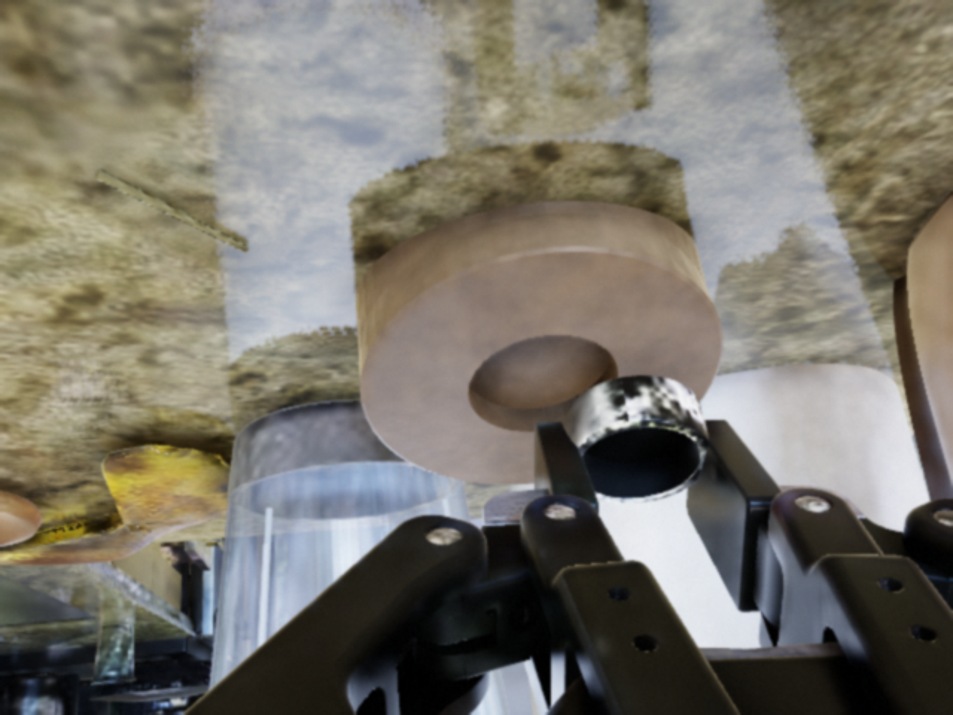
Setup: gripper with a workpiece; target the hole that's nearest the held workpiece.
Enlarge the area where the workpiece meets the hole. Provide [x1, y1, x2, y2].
[340, 170, 810, 640]
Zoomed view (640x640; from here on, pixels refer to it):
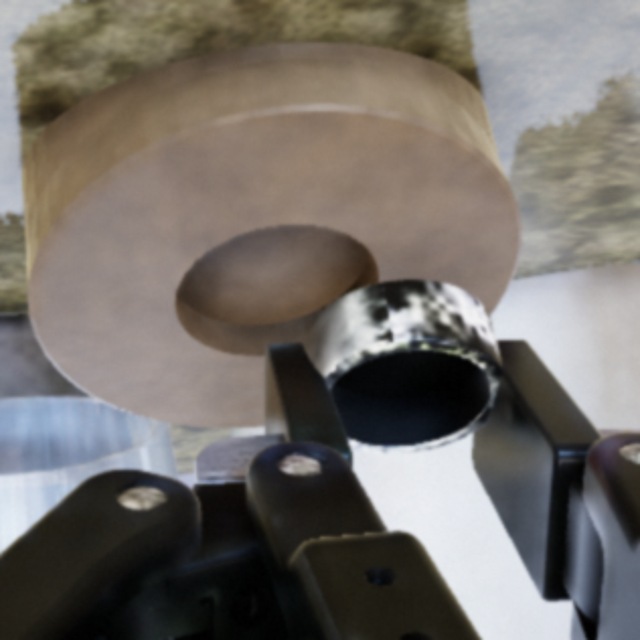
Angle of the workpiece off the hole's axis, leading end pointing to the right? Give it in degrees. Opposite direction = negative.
5
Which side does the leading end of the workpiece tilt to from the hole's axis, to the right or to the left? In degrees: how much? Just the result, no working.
Right, 5°
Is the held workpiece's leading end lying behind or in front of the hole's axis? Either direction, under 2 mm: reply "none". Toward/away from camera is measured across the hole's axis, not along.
In front
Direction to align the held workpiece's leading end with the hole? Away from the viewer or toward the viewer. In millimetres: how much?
Away, 3 mm
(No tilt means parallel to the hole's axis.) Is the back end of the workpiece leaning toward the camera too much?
Yes
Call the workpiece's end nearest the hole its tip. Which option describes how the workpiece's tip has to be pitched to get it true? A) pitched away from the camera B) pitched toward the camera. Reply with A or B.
B
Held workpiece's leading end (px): [396, 339]
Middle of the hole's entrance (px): [277, 294]
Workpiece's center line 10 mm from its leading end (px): [406, 394]
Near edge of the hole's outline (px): [256, 229]
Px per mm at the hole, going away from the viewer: 3.8
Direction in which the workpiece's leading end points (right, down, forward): [-0.02, -0.74, 0.67]
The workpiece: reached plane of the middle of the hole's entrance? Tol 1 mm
No
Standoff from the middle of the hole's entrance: 16 mm
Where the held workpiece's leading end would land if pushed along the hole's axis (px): [372, 260]
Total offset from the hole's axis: 16 mm
